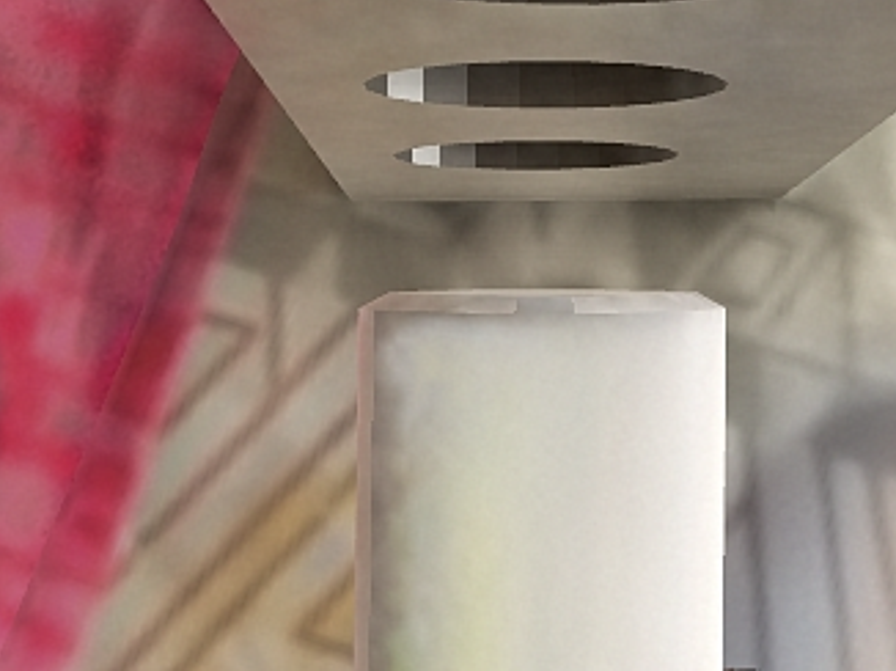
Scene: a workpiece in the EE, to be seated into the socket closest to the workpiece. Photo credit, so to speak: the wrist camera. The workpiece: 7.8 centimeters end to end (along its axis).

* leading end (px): x=544, y=288
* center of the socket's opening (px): x=547, y=86
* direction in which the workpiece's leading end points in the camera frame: [0.01, -1.00, 0.02]
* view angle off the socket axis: 76°
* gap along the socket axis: 15 mm

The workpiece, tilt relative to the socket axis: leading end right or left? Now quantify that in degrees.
1° right

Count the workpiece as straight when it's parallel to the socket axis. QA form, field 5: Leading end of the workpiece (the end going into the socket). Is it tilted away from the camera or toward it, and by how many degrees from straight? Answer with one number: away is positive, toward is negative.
-10°

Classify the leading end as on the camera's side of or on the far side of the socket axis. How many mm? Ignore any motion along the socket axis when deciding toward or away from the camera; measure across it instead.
2 mm to the camera's side

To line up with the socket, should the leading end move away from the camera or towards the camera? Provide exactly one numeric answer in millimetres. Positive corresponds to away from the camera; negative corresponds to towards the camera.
2
